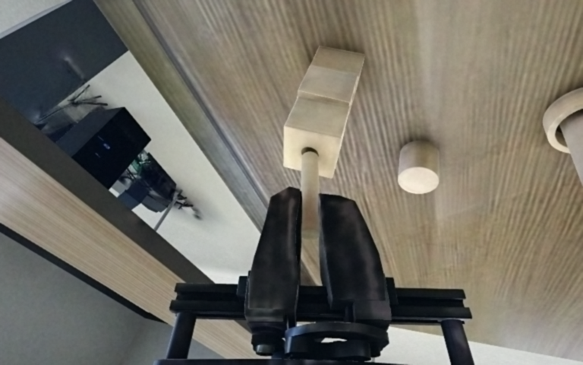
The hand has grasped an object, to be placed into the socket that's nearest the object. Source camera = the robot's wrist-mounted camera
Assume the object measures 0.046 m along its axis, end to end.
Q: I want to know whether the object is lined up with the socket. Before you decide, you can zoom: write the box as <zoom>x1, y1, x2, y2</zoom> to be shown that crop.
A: <zoom>240, 120, 340, 220</zoom>
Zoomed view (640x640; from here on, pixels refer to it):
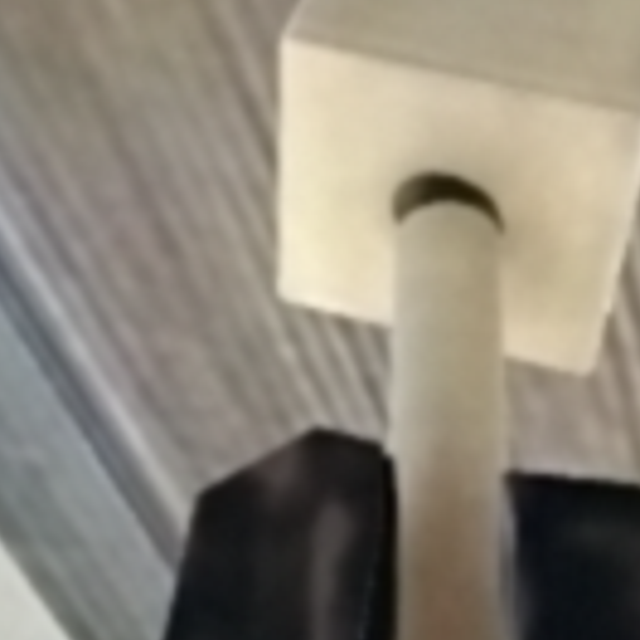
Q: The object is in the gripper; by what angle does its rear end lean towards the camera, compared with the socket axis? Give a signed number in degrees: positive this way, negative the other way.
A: 4
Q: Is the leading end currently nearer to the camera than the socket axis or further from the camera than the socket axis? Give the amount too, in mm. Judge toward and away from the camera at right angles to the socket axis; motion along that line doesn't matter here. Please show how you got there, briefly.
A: Leading end at x=446, y=237, socket at x=446, y=217
Gap along the axis ≈ 2.6 mm
Pushed straight in, it lands at x=454, y=215
Its miss has a component of 3.8 px nearer to the camera
Scale that way ≈ 8.52 px/mm
Offset = 3.8 / 8.52 = 0.4 mm
So: 0.4 mm nearer
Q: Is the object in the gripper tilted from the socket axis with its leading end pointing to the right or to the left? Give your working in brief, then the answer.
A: Leading end at x=446, y=237
30 mm back along its center line: x=448, y=535
If it were straight, that would be at x=344, y=528
The difference has a component of 100.4 px to the right
At about 13.99 px/mm, that's 100.4 / 13.99 = 7.2 mm
Its rear end leans asin(7.2 / 30) = 14° that way, so its leading end points to the left
So: left
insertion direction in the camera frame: [0.28, -0.74, 0.61]
